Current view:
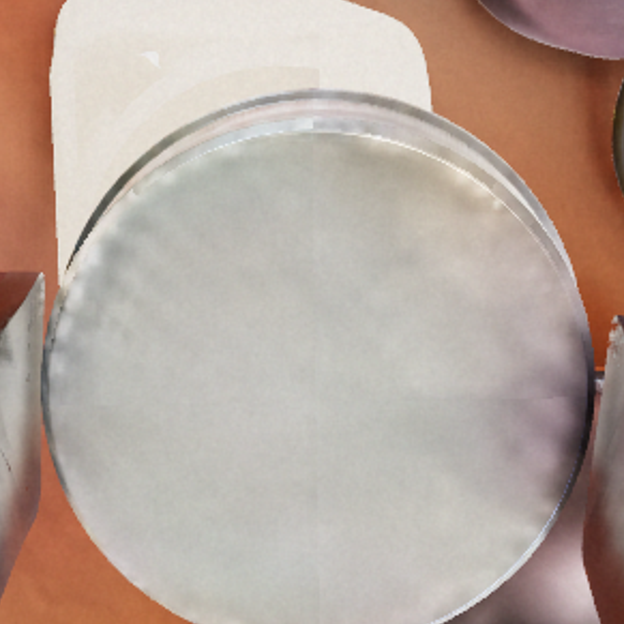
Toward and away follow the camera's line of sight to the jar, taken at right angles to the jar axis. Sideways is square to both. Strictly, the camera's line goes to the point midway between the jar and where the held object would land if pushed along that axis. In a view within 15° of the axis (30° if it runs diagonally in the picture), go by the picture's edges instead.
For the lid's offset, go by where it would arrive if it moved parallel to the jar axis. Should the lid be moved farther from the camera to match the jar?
No
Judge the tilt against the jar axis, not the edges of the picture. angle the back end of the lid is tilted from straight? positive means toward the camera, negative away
+4.7°
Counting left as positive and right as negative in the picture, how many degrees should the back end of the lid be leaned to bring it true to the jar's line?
-8.7°
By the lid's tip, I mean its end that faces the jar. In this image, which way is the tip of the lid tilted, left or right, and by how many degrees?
Right, 8.7 degrees
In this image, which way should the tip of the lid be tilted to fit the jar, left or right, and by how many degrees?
Left, 8.7 degrees
